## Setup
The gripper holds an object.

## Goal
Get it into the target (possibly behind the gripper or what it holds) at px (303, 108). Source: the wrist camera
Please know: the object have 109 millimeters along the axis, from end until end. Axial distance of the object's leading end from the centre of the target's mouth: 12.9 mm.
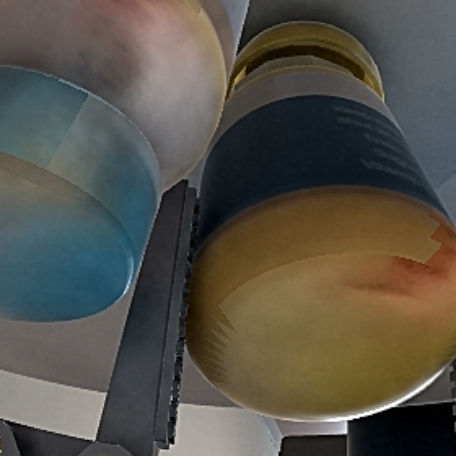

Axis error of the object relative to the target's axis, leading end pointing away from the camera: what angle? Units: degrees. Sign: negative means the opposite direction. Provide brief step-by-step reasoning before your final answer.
Leading end at (297, 125)
50 mm back along its center line: (310, 202)
If it were straight, that would be at (291, 231)
The difference has a component of 25.5 px closer to the camera
At about 2.34 px/mm, that's 25.5 / 2.34 = 10.9 mm
Its back end leans asin(10.9 / 50) = 13° that way, so its leading end points farther from the camera
=> 13
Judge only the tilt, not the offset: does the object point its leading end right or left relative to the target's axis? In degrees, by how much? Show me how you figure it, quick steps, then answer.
Leading end at (297, 125)
50 mm back along its center line: (310, 202)
If it were straight, that would be at (291, 231)
The difference has a component of 17.7 px right
At about 3.55 px/mm, that's 17.7 / 3.55 = 5.0 mm
Its back end leans asin(5.0 / 50) = 6° that way, so its leading end points left
=> Left, 6°
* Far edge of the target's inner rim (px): (299, 164)
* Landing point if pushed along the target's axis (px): (299, 104)
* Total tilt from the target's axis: 14°
